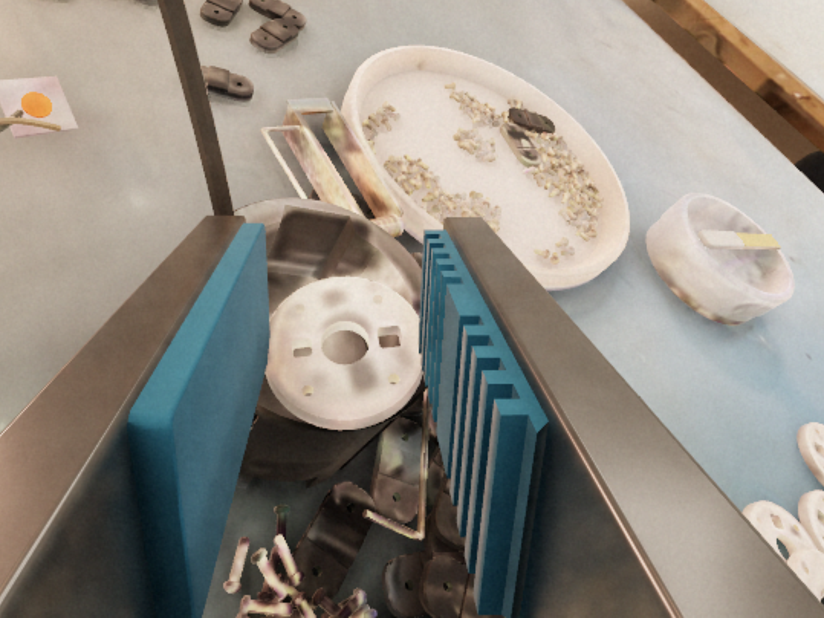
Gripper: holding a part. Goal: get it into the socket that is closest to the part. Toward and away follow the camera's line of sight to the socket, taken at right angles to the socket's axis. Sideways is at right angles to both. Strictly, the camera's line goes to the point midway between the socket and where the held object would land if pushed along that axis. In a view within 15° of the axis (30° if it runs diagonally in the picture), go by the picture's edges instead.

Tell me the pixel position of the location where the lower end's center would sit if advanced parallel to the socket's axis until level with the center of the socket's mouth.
(326, 376)

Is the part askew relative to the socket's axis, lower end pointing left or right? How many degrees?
17.3° right

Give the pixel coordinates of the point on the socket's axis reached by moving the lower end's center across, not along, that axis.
(340, 269)

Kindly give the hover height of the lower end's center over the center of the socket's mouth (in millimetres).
9.4

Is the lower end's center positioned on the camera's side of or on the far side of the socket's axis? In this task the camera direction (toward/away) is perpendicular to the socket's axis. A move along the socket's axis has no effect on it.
camera's side

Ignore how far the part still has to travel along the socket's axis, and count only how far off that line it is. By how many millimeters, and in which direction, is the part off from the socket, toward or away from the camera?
13.7 mm toward the camera

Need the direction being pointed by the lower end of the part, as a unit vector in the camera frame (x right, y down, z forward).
[-0.03, 0.62, 0.79]

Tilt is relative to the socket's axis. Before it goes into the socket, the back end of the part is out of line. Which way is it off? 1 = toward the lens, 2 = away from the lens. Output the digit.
1

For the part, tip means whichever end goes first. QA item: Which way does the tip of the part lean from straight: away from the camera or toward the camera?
The tip leans 10.0° away from the camera.

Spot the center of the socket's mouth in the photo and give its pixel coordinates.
(323, 298)

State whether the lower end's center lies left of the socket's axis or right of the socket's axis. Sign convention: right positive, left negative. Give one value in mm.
8.1

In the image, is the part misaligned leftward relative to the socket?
No

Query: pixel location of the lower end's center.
(344, 350)
